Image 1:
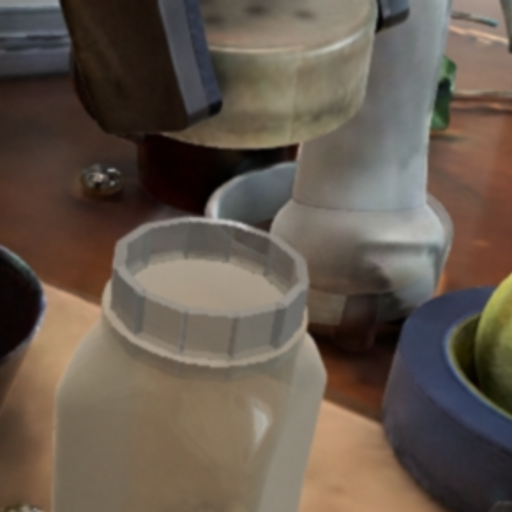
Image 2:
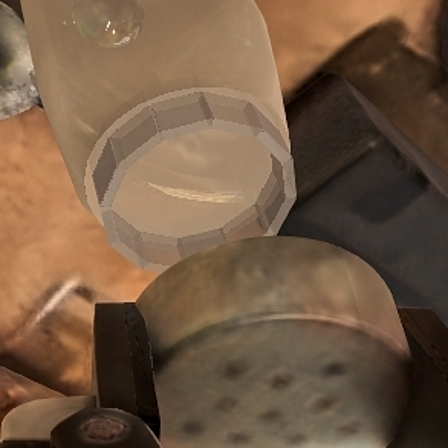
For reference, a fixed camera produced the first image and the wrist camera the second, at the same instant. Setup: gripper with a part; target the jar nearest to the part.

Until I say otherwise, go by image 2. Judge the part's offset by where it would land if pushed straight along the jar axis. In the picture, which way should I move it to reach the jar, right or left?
left

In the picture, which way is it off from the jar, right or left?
right

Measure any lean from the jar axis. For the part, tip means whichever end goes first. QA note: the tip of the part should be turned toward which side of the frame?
Left
